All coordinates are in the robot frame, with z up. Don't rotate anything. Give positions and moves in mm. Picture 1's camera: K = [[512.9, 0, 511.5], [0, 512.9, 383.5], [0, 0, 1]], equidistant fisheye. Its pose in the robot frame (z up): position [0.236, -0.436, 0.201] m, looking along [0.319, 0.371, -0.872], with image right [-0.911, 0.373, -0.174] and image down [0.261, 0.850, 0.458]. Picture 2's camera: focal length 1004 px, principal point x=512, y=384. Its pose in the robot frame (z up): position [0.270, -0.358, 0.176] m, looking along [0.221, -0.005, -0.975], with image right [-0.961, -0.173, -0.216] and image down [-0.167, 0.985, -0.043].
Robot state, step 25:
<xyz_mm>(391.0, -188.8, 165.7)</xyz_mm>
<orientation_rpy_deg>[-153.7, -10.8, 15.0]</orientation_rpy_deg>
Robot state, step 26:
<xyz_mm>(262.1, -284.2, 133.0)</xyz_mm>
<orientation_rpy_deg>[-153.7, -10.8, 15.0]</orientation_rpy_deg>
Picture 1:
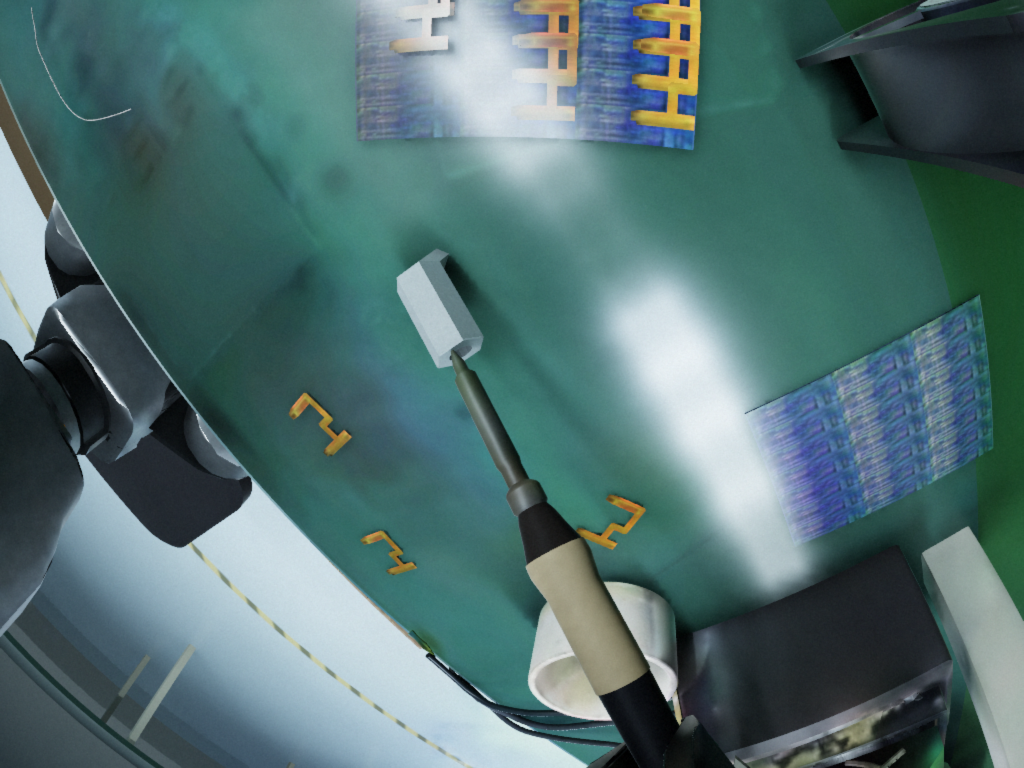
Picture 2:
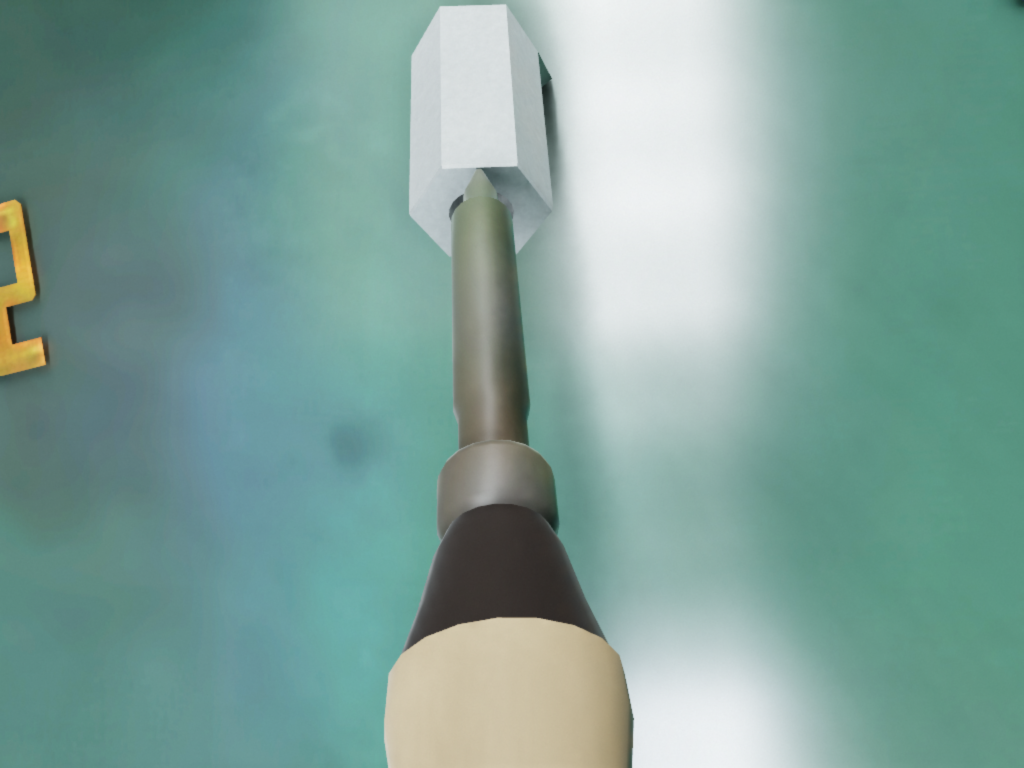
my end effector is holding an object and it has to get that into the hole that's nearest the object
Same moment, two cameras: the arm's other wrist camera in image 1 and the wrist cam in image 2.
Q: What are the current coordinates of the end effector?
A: (262.1, -284.2, 133.0)
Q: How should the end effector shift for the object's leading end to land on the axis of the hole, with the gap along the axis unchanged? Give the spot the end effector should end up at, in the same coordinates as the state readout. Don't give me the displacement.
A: (262.7, -279.2, 125.6)
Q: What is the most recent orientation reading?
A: [-153.7, -10.8, 15.0]
